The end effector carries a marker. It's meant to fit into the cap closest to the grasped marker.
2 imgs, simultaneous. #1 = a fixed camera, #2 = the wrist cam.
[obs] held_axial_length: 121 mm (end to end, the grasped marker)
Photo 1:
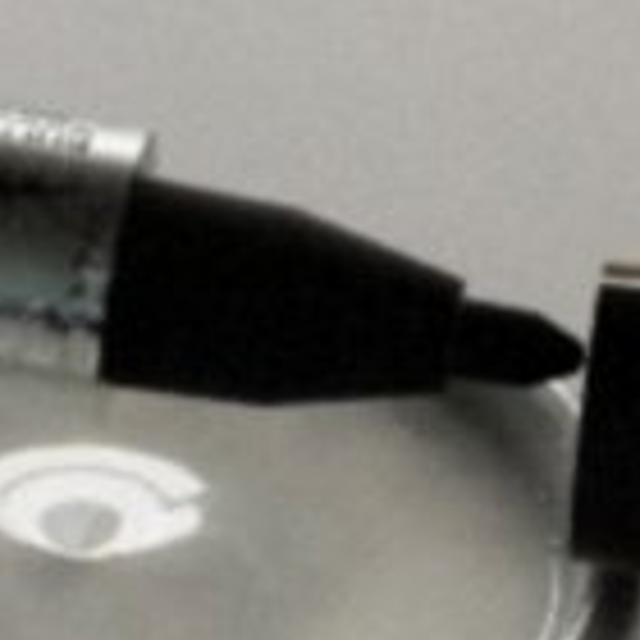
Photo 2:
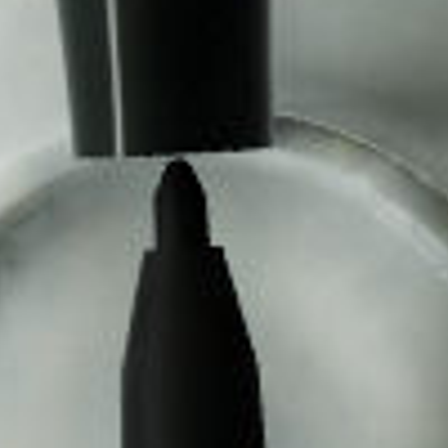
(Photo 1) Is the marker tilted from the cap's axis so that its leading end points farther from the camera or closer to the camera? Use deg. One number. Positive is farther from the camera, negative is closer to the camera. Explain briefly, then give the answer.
Leading end at (586, 359)
30 mm back along its center line: (6, 259)
If it were straight, that would be at (5, 291)
The difference has a component of 3.3 px closer to the camera
At about 3.22 px/mm, that's 3.3 / 3.22 = 1.0 mm
Its rear end leans asin(1.0 / 30) = 2° that way, so its leading end points farther from the camera
=> 2

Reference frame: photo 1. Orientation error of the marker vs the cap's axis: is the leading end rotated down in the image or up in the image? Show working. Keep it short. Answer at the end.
Leading end at (586, 359)
30 mm back along its center line: (6, 259)
If it were straight, that would be at (5, 291)
The difference has a component of 31.2 px up in the image
At about 19.59 px/mm, that's 31.2 / 19.59 = 1.6 mm
Its rear end leans asin(1.6 / 30) = 3° that way, so its leading end points down in the image
=> Down

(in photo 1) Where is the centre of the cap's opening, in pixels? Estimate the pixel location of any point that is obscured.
(588, 411)

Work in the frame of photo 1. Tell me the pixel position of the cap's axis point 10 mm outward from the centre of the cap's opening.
(394, 388)

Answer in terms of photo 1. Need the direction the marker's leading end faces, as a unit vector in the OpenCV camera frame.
[0.99, 0.17, -0.04]

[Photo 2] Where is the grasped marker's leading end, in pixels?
(177, 157)

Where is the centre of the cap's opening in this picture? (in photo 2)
(173, 154)

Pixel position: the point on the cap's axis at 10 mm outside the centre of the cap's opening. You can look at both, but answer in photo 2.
(180, 284)

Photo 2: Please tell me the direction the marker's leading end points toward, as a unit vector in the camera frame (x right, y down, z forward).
[-0.06, -1.00, 0.03]

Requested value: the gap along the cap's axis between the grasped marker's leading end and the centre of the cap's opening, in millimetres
0.3 mm

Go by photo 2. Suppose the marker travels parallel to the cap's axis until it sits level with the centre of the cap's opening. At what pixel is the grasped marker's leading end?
(177, 153)

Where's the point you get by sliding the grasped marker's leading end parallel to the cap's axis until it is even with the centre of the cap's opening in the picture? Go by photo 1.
(592, 360)

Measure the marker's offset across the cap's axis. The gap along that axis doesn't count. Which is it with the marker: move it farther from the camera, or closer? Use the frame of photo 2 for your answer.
Move it farther from the camera, 3.3 mm.

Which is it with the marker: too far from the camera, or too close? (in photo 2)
Too close to the camera, 3.3 mm.

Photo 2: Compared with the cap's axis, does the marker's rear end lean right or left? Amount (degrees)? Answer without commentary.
0°
